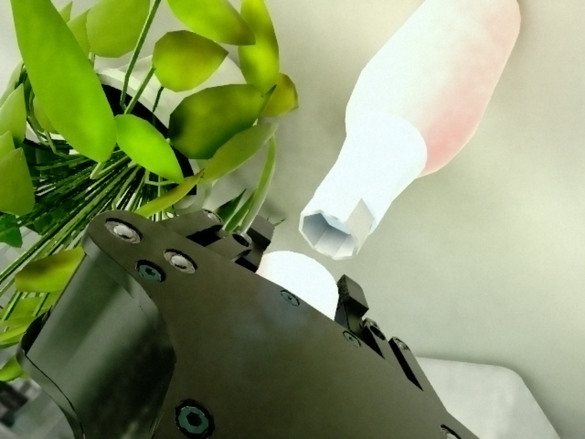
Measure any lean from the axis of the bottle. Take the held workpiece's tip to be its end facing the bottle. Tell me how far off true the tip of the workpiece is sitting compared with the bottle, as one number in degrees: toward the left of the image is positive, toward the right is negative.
9.3°

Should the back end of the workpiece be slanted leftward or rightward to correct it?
It should be slanted leftward.

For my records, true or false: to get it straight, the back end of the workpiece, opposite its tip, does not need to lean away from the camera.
False
